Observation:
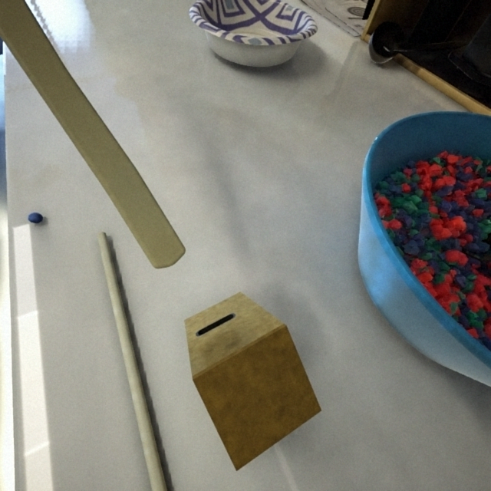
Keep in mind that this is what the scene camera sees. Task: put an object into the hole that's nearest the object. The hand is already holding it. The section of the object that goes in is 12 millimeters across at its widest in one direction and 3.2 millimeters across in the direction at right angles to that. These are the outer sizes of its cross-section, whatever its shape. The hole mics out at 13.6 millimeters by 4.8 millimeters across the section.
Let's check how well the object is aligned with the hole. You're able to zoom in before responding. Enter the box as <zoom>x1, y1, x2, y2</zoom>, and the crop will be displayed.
<zoom>30, 150, 310, 430</zoom>
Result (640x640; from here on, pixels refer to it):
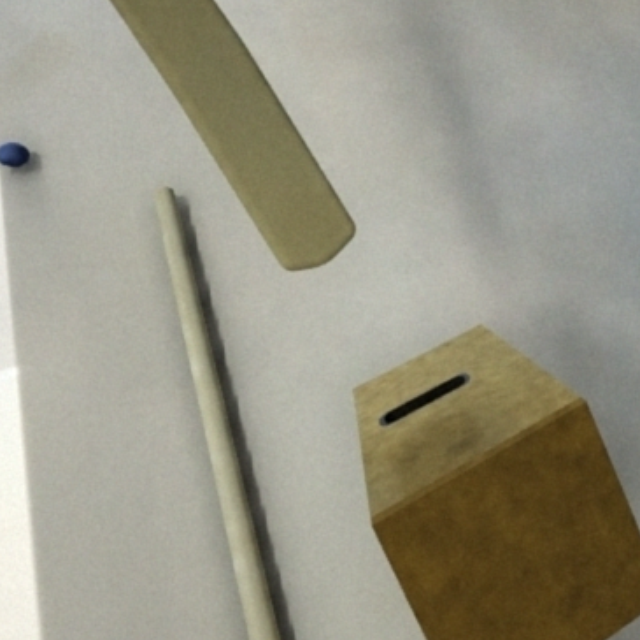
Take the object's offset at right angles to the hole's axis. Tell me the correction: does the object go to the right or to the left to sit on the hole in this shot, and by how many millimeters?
To the right, 4.5 millimeters
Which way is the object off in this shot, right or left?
It's off to the left.
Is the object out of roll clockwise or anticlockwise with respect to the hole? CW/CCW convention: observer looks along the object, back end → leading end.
anticlockwise
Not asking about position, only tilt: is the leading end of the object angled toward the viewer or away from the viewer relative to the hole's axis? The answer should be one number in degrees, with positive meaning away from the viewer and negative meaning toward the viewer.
9
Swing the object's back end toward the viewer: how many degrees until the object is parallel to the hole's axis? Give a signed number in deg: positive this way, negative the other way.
-9
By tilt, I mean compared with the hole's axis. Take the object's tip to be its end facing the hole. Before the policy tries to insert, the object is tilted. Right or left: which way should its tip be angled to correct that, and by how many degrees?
Left, 5 degrees
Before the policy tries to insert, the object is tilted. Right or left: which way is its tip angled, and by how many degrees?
Right, 5 degrees
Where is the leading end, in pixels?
(328,261)
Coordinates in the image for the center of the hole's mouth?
(425,398)
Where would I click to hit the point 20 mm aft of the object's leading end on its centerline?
(256,137)
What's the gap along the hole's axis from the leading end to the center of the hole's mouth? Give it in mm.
25.4 mm
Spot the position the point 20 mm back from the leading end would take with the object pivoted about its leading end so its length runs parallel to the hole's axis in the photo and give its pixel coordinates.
(270,133)
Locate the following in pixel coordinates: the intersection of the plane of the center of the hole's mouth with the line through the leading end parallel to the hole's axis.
(398,413)
